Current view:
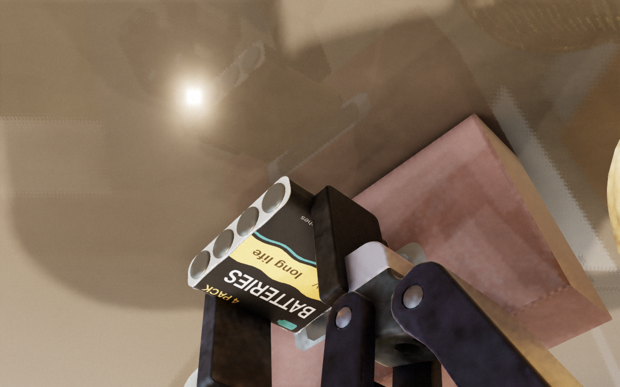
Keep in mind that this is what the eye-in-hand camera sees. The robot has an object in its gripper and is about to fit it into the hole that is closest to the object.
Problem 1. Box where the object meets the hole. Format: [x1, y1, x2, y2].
[180, 97, 470, 387]
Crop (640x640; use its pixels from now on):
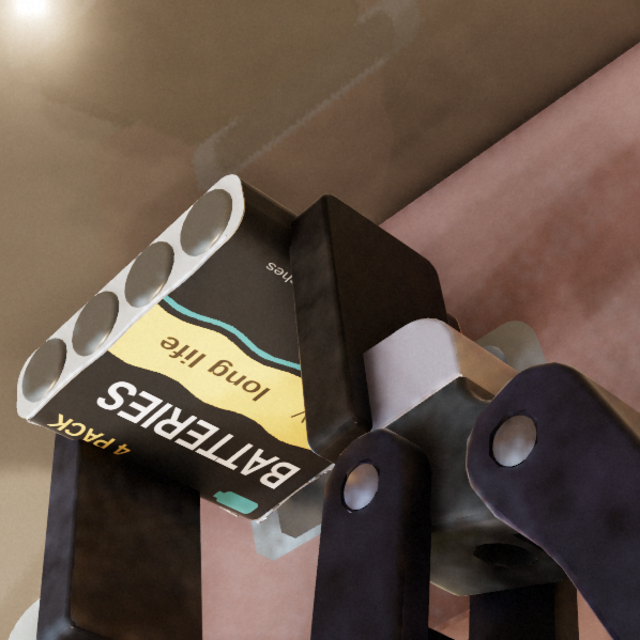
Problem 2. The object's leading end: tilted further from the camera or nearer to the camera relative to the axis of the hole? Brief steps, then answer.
Leading end at (350, 423)
30 mm back along its center line: (195, 339)
If it were straight, that would be at (205, 355)
The difference has a component of 16.8 px further from the camera
At about 4.75 px/mm, that's 16.8 / 4.75 = 3.5 mm
Its tail end leans asin(3.5 / 30) = 7° that way, so its leading end points nearer to the camera
Answer: Nearer
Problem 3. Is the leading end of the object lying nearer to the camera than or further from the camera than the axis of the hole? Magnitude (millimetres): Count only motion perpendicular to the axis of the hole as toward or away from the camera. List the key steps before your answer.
Leading end at (350, 423), hole at (387, 444)
Gap along the axis ≈ 9.4 mm
Pushed straight in, it lands at (389, 441)
Its miss has a component of 1.0 px nearer to the camera
Scale that way ≈ 5.02 px/mm
Offset = 1.0 / 5.02 = 0.2 mm
Answer: 0.2 mm nearer
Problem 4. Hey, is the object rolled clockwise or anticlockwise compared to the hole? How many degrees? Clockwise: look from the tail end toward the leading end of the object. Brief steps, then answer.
Across its leading end, its midline runs from (246, 503) to (465, 335)
Matched to the hole, that would run from (245, 494) to (468, 344)
So it's rolled about 4° anticlockwise
Answer: 4° anticlockwise
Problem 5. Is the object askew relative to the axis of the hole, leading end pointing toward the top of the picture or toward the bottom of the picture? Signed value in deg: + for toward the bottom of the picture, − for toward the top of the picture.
2
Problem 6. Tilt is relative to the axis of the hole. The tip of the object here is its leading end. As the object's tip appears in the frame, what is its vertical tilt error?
Tip tilted down
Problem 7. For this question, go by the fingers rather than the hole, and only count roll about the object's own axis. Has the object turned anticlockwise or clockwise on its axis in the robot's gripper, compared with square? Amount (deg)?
2° anticlockwise
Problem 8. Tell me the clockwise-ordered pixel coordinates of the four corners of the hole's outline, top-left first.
(271, 477), (498, 336), (522, 405), (283, 545)
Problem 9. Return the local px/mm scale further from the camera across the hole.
5.0
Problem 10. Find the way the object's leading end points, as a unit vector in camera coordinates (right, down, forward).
[0.71, 0.46, 0.53]
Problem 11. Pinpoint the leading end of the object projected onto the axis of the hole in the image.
(348, 425)
